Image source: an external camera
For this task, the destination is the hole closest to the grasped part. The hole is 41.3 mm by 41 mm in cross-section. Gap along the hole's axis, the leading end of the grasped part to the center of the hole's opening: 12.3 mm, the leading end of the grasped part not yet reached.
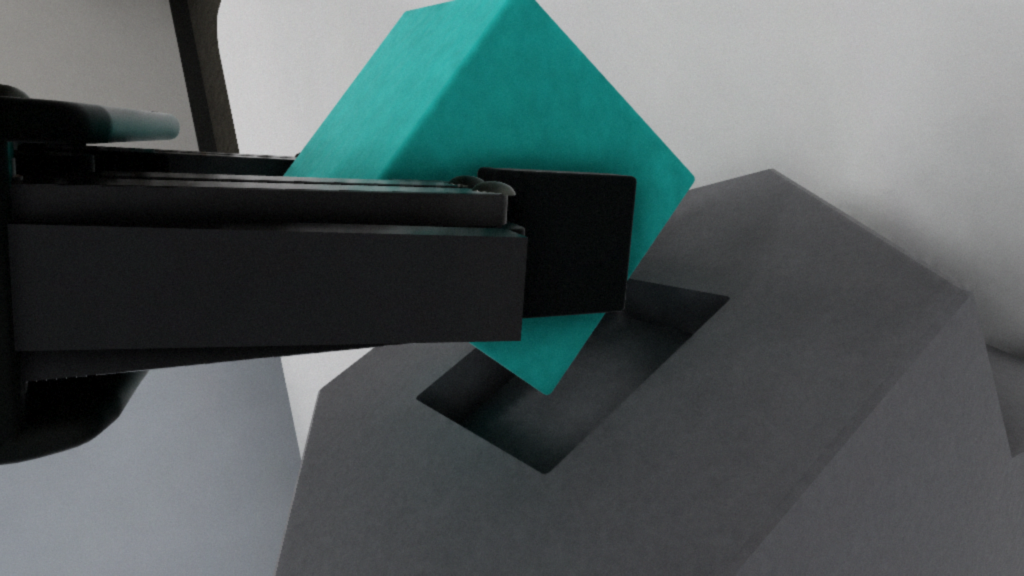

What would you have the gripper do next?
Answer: Swing the grasped part's back end 19° to the right and 11° away from the viewer, pivoting on its leading end. Turn it 7° anticlockwise, as seen from its back end. Move the grasped part 6.2 mm to the left and 7.3 mm toward the viewer. Then guide it straight in.
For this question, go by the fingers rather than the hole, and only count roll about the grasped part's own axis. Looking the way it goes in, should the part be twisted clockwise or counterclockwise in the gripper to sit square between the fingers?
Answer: It should be twisted counterclockwise in the gripper.
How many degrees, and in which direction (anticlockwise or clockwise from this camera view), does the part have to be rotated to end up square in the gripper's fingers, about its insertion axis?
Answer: 2°, anticlockwise
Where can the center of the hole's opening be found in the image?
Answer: (561, 351)
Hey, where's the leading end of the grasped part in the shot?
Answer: (555, 259)
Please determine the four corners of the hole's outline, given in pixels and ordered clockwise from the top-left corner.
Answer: (414, 398), (571, 268), (732, 297), (545, 475)
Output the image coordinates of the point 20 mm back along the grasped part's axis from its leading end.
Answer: (472, 189)
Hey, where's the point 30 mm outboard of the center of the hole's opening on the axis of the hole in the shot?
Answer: (480, 199)
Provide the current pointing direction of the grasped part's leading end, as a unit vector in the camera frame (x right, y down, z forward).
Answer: [0.67, 0.53, 0.52]
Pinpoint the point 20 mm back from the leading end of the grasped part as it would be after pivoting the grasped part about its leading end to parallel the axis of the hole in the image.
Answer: (503, 156)
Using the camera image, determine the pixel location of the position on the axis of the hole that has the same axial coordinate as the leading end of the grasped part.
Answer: (530, 293)
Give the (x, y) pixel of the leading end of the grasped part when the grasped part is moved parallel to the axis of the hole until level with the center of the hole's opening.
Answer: (583, 316)
